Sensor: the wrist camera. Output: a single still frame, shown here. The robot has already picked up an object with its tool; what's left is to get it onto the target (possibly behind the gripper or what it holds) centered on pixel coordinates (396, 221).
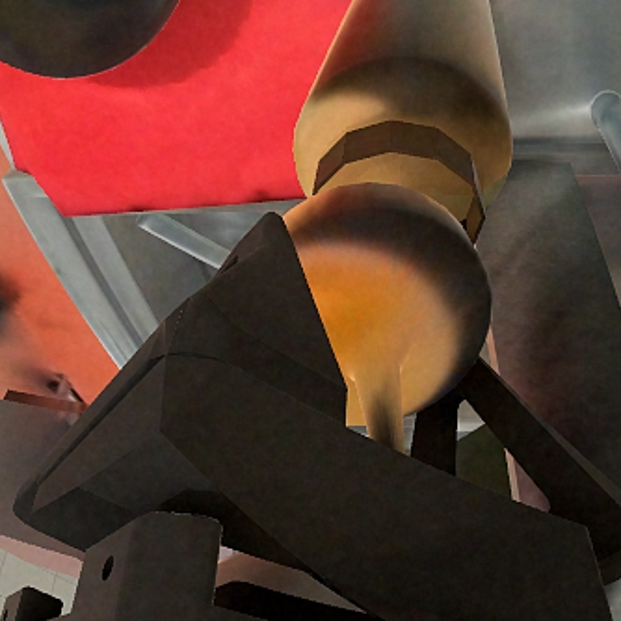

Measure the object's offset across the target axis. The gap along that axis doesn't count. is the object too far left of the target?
yes

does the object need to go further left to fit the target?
no

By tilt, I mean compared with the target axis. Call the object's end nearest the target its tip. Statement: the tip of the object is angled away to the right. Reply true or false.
false

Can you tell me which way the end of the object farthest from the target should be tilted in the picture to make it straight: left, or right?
Left

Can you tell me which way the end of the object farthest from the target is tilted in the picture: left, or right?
Right

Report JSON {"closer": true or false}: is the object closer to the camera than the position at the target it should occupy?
{"closer": true}

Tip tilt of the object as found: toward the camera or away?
As found, the tip is tilted 19° away from the camera.

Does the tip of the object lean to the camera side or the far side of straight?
It leans to the far side, by 19°.
